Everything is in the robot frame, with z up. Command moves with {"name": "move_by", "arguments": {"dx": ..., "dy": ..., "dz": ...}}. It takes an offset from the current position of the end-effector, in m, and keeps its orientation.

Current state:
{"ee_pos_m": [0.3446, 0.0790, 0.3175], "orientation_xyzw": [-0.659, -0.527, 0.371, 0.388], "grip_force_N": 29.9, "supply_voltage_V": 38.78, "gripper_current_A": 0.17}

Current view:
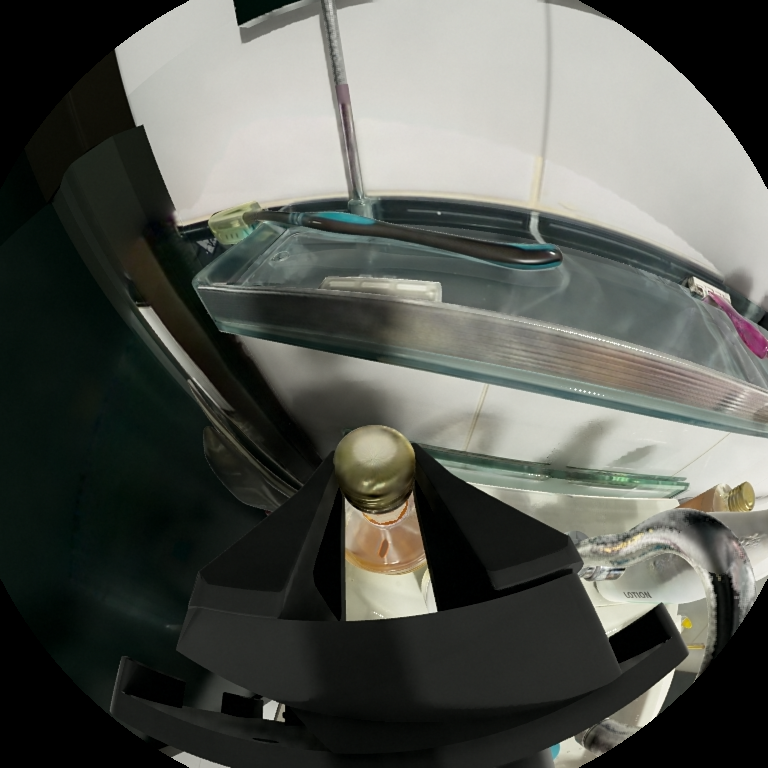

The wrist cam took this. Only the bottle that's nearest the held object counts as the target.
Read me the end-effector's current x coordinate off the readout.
0.3446
